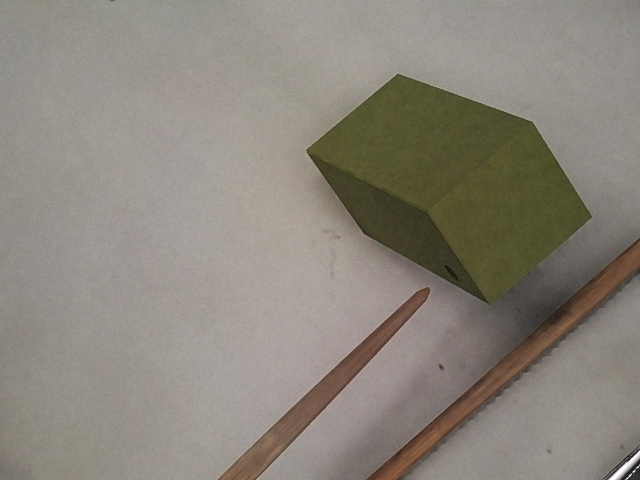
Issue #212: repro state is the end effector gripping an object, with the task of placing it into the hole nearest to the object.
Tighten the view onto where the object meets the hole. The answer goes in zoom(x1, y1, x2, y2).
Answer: zoom(340, 230, 470, 360)
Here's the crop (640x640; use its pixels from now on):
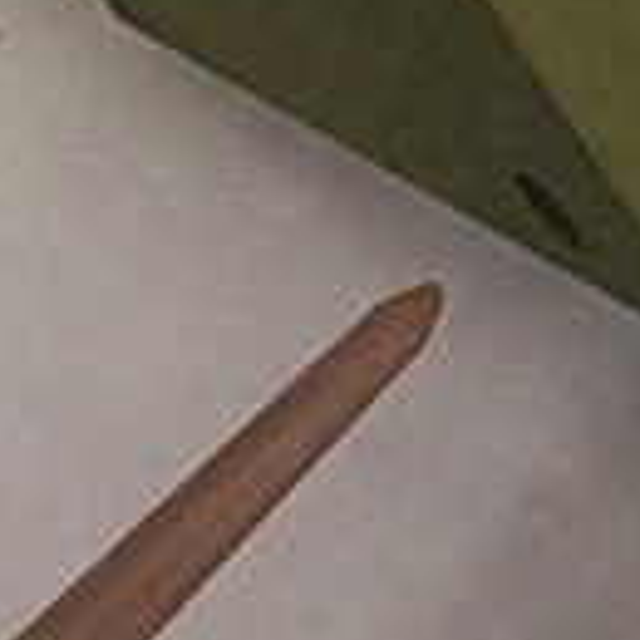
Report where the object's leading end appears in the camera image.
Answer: (437, 289)
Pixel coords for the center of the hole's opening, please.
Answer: (552, 213)
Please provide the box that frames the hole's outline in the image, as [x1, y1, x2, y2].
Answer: [516, 172, 587, 254]
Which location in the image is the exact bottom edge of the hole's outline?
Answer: (587, 254)
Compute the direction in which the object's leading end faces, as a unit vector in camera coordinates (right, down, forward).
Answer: [0.68, -0.64, 0.36]
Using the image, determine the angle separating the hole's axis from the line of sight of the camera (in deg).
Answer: 78
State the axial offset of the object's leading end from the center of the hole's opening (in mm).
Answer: 8
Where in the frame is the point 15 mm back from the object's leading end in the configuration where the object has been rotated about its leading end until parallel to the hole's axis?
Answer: (239, 459)
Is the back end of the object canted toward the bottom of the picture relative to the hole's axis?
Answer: Yes
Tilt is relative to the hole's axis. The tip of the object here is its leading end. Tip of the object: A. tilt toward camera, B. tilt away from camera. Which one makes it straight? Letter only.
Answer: A
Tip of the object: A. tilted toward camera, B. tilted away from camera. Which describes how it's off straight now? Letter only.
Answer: B
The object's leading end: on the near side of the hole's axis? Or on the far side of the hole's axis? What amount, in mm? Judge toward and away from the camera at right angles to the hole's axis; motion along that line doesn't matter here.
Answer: 2 mm to the near side
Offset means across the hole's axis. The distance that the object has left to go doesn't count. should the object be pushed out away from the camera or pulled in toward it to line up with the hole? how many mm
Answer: pushed out away from the camera, 2 mm
